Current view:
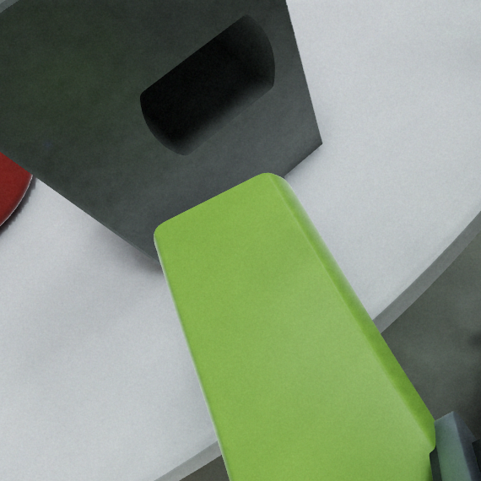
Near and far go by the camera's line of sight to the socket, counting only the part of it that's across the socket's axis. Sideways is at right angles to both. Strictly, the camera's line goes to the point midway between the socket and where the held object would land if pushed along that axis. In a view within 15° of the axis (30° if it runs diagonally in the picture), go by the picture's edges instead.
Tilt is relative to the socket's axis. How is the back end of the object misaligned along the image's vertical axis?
Tilted down

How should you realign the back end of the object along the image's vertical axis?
Tilt it up

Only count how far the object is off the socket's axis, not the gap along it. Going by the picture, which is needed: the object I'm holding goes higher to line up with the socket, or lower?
higher

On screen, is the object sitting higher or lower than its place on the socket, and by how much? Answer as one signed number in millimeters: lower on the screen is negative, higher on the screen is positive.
-23 mm
